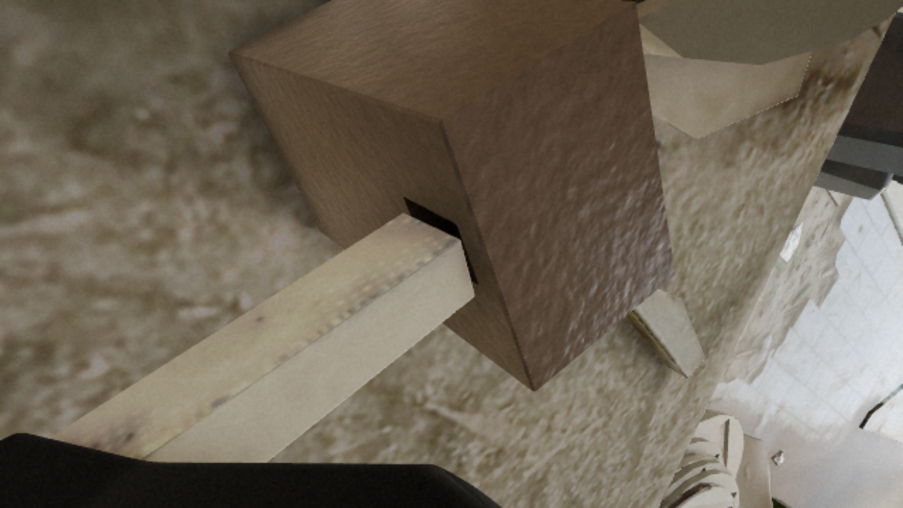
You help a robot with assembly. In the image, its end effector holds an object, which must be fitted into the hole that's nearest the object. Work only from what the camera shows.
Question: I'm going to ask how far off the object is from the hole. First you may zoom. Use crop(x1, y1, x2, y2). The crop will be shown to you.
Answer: crop(190, 50, 630, 490)
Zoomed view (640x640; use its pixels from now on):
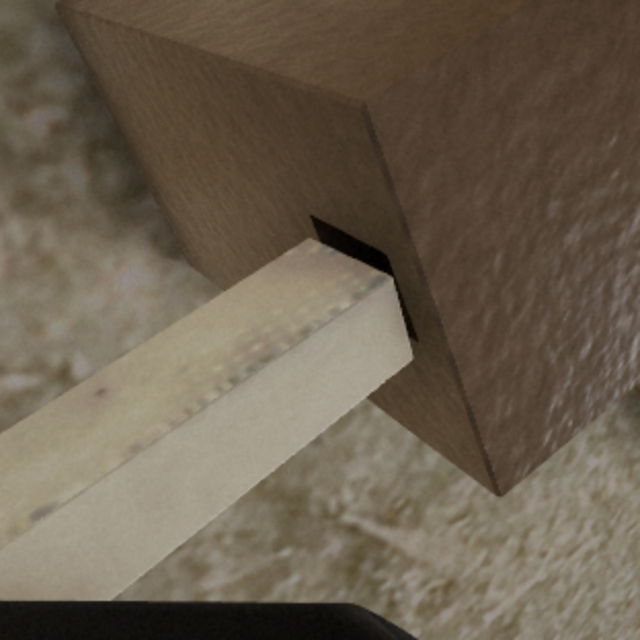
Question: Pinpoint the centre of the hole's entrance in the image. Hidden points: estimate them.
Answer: (362, 276)
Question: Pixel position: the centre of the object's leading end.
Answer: (363, 294)
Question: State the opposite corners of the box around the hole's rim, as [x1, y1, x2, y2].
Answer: [308, 213, 419, 343]
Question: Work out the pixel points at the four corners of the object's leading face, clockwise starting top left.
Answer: (309, 235), (394, 274), (420, 356), (337, 311)
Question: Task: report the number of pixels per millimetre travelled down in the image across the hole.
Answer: 8.5
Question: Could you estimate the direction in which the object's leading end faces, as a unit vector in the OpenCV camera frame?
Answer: [0.75, -0.53, 0.40]
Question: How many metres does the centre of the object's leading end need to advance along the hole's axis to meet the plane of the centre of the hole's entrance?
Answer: 0.0025 m
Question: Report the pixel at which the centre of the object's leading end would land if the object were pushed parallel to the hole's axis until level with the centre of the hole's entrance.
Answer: (380, 282)
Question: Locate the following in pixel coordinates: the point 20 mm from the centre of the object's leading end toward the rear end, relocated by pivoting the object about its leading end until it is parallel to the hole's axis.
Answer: (216, 395)
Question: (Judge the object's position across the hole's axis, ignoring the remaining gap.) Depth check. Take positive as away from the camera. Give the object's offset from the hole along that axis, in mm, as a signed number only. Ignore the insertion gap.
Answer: -3.9
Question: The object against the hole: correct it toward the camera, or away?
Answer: away
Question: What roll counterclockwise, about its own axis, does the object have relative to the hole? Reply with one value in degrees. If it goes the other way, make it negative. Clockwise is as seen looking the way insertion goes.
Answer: 0
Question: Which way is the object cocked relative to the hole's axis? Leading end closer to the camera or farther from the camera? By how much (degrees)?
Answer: 4° farther
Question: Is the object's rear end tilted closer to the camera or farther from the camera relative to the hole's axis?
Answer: Closer
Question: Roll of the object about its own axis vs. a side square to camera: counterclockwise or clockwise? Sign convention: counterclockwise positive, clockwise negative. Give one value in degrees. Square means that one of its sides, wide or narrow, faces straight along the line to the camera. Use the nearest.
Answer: -36
